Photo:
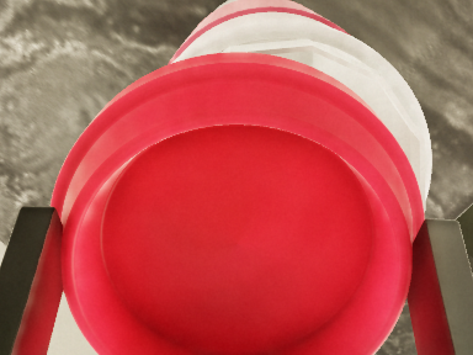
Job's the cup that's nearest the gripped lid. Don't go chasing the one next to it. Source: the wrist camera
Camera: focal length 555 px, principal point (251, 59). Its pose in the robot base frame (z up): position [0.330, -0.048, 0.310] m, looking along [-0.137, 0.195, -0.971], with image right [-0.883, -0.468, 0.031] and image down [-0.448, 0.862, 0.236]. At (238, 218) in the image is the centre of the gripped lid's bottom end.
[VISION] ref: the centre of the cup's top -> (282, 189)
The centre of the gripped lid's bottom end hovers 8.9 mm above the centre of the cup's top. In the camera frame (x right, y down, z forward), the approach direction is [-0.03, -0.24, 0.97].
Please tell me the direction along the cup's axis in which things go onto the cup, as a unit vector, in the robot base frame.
[0.00, 0.00, -1.00]

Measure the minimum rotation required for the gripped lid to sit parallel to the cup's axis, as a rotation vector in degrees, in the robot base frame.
[3, 0, 0]

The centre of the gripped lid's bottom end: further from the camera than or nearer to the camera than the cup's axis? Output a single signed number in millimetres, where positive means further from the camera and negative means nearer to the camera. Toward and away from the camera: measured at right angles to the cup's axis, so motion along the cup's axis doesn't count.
2.5

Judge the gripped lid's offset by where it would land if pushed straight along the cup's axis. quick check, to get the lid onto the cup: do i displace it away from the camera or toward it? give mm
toward the camera, 2.5 mm

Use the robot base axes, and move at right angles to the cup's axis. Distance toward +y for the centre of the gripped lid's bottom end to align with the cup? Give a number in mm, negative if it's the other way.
-9.0

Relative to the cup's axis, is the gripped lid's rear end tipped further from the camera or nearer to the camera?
Further

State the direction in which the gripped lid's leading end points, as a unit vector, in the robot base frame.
[0.00, -0.05, -1.00]

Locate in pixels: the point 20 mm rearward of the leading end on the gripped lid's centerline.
(237, 267)

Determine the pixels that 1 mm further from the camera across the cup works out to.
3.3

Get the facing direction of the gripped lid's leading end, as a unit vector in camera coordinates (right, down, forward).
[-0.01, -0.28, 0.96]

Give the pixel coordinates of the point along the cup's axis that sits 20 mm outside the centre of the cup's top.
(289, 227)

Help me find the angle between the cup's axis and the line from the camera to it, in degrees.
27 degrees

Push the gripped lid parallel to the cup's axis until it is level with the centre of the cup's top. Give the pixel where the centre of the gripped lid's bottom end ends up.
(237, 201)

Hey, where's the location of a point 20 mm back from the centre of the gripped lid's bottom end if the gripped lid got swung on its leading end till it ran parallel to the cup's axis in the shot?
(238, 263)
